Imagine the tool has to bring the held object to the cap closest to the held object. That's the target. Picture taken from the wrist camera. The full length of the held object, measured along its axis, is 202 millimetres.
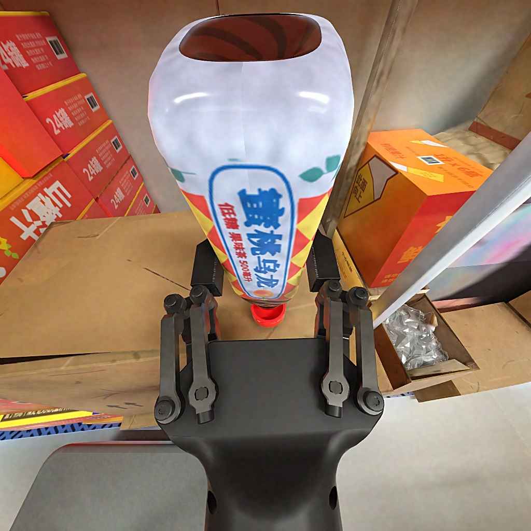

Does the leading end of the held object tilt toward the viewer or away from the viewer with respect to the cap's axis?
Away
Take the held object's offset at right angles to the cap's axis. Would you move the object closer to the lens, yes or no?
Yes
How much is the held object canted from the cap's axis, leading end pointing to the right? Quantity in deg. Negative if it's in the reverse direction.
1
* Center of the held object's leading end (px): (268, 295)
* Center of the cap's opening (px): (268, 305)
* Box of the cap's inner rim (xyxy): [253, 292, 283, 320]
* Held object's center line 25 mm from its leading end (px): (267, 287)
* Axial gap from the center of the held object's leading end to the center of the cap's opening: 8.5 mm
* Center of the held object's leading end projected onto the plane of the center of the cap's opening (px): (268, 299)
